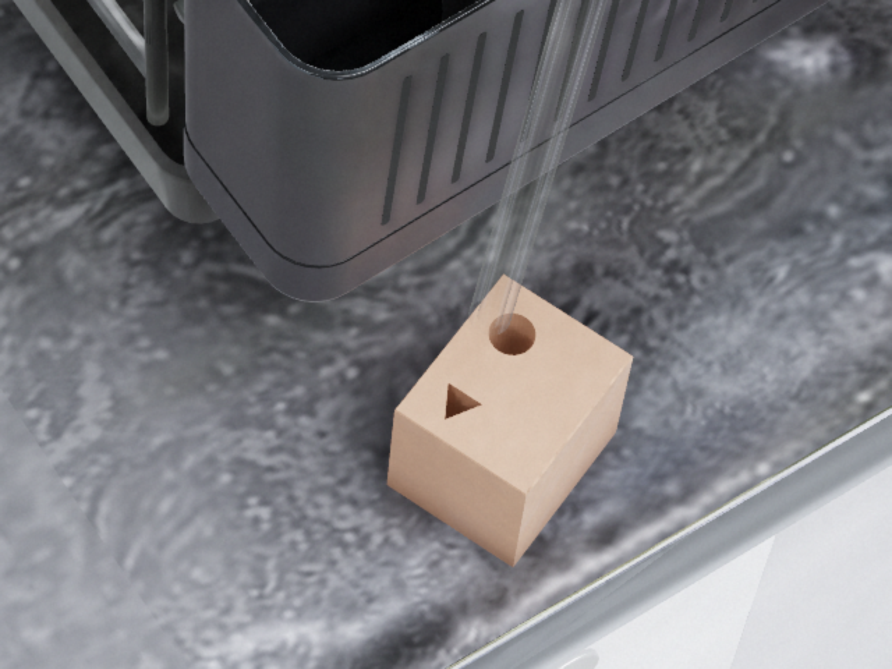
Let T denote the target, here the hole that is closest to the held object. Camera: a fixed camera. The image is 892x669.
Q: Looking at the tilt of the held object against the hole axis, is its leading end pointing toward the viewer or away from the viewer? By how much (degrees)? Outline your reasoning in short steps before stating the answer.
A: If it were straight, the held object would be seen about 28° from end-on
It's seen about 35° from end-on
Its back end leans 35 - 28 = 7° away from the viewer, so its leading end points toward the viewer
Final answer: Toward, 7°
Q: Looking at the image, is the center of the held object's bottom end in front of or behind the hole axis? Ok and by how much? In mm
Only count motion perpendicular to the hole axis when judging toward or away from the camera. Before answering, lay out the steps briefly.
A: Leading end at (489, 317), hole at (512, 334)
Gap along the axis ≈ 2.9 mm
Pushed straight in, it lands at (488, 323)
Its miss has a component of 7.2 px away from the viewer
Scale that way ≈ 3.7 px/mm
Offset = 7.2 / 3.7 = 1.9 mm
Final answer: Behind, 1.9 mm
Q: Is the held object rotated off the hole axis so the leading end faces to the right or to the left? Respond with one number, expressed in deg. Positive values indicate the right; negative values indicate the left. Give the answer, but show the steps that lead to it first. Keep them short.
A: Leading end at (489, 317)
50 mm back along its center line: (524, 196)
If it were straight, that would be at (504, 213)
The difference has a component of 17.2 px to the right
At about 4.42 px/mm, that's 17.2 / 4.42 = 3.9 mm
Its back end leans asin(3.9 / 50) = 4° that way, so its leading end points to the left
Final answer: -4
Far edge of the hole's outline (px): (515, 313)
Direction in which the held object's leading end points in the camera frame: [-0.15, 0.54, 0.83]
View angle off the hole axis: 28°
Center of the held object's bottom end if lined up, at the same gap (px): (513, 328)
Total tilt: 8°
